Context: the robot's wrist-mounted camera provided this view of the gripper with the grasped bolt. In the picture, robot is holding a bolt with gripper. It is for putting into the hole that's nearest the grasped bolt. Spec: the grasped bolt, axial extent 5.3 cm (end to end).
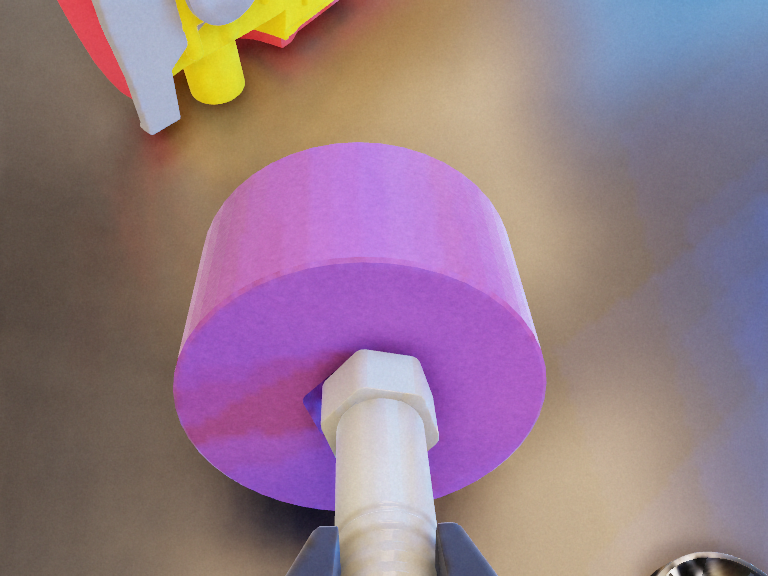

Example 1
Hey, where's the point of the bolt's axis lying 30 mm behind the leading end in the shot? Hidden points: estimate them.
[385, 518]

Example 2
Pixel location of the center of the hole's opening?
[361, 405]

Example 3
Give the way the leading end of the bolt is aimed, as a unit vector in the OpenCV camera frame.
[-0.04, -0.51, 0.86]

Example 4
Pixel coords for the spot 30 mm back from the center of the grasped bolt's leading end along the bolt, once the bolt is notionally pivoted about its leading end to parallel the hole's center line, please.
[386, 537]

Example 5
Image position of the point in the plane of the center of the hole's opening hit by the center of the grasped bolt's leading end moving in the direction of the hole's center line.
[377, 380]

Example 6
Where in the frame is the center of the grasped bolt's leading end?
[378, 392]

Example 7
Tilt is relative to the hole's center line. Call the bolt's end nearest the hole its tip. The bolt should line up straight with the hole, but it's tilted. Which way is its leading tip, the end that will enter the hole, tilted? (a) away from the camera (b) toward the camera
a

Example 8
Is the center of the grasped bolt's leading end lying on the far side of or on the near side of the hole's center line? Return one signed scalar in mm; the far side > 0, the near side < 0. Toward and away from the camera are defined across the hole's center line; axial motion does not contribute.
-7

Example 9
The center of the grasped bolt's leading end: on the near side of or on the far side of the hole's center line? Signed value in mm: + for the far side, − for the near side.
-7

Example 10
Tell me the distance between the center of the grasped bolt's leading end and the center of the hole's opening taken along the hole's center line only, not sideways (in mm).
3 mm
